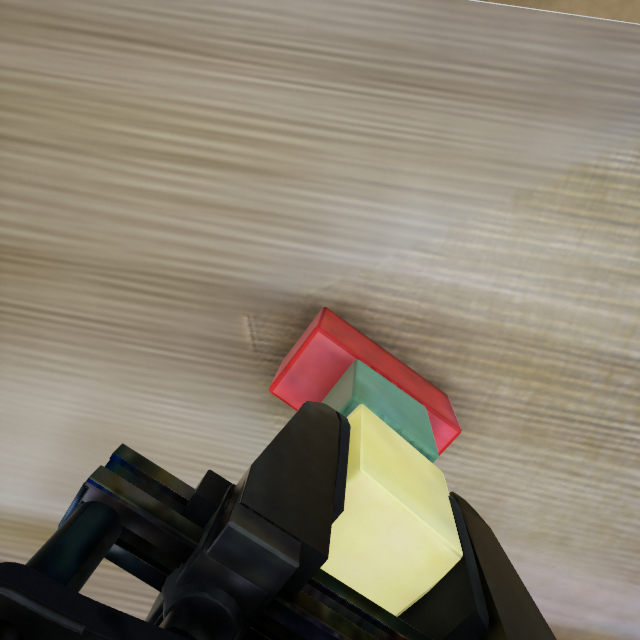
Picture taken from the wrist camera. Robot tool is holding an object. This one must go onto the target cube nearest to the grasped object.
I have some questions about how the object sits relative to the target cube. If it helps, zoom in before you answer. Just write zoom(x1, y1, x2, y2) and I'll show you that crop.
zoom(210, 290, 530, 610)
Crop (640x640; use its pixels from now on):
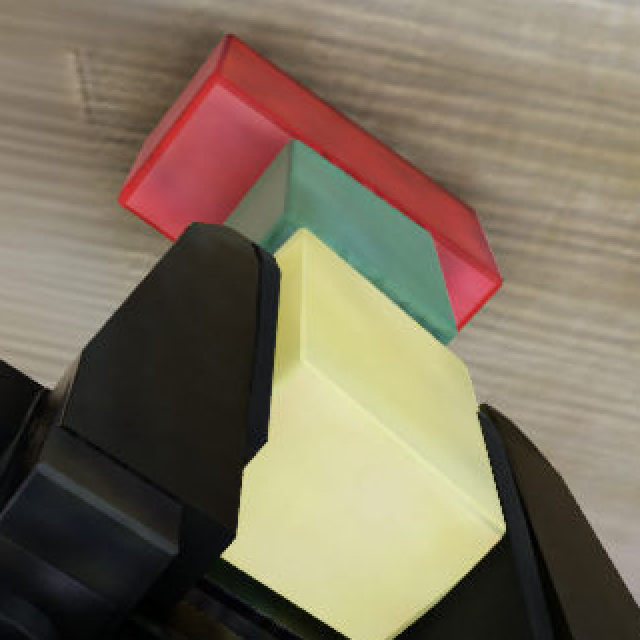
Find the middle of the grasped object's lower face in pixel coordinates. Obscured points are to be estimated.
(310, 365)
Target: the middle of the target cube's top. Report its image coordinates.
(310, 349)
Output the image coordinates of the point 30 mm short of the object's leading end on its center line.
(309, 535)
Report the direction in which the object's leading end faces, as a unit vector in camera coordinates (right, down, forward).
[0.09, -0.25, 0.96]
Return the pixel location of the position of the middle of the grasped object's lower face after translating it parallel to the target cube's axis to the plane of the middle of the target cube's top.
(310, 344)
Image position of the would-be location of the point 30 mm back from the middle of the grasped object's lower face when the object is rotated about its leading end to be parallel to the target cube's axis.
(309, 537)
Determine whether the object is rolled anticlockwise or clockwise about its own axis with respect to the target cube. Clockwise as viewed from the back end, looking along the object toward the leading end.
Clockwise
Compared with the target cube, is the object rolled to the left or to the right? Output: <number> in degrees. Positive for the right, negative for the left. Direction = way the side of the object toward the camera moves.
5.6
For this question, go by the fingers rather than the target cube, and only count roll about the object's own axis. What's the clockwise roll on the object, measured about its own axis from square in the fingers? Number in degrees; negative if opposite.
7.2
